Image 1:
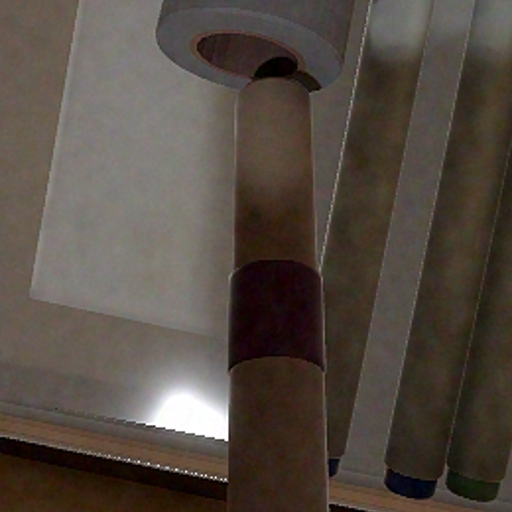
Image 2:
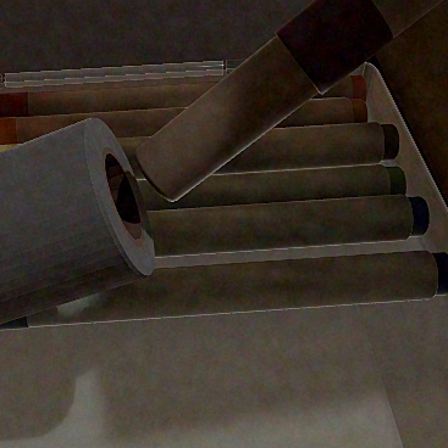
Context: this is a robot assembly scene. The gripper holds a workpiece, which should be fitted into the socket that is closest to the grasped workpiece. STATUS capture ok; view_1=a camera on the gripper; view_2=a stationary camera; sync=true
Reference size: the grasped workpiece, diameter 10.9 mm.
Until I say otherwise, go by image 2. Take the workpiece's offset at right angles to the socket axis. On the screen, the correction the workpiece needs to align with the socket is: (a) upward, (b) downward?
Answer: (b) downward
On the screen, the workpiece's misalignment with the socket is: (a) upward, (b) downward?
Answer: (a) upward
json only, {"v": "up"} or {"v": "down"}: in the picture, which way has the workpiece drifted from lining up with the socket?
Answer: {"v": "up"}
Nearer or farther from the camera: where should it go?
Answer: nearer
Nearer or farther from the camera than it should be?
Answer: farther
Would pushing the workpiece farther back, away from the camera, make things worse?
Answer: Yes
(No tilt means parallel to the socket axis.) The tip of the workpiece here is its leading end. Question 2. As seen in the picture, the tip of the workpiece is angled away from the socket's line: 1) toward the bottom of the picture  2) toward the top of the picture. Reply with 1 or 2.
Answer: 1
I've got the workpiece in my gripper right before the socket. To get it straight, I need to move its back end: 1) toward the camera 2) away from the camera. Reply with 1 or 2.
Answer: 2
